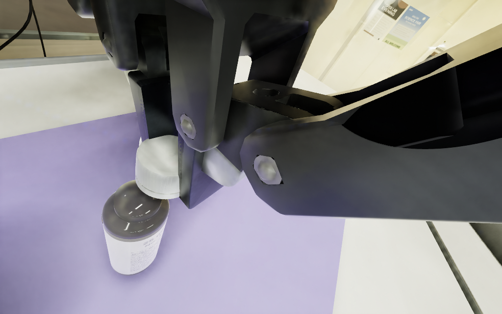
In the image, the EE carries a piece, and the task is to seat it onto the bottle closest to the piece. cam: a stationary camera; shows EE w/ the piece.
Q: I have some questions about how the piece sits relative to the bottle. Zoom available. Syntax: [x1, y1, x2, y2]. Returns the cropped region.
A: [90, 120, 230, 260]
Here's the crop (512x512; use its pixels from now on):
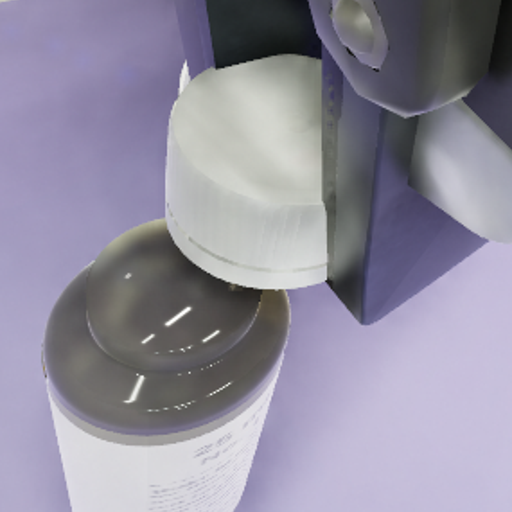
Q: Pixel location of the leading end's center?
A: [281, 206]
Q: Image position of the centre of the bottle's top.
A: [180, 277]
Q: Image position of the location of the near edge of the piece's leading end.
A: [273, 291]
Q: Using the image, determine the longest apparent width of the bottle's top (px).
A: 180
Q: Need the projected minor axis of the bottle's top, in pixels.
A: 130
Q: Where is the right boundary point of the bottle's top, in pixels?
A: [265, 280]
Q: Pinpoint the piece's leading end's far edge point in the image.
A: [288, 136]
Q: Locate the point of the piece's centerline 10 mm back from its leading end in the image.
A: [293, 144]
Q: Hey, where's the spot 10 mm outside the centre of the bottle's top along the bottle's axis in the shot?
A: [184, 222]
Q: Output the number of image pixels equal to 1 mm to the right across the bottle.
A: 11.0
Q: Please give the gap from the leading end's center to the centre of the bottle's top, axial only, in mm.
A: 6.9
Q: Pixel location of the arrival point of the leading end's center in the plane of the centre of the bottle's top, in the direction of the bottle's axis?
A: [273, 241]
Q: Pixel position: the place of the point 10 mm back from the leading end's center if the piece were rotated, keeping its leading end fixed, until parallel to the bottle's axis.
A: [294, 146]
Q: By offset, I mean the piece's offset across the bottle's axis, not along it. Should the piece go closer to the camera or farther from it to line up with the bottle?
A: Closer
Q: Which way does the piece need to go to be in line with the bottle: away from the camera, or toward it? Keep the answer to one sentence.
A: It needs to go toward the camera.
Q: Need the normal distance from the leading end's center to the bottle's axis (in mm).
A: 10.0
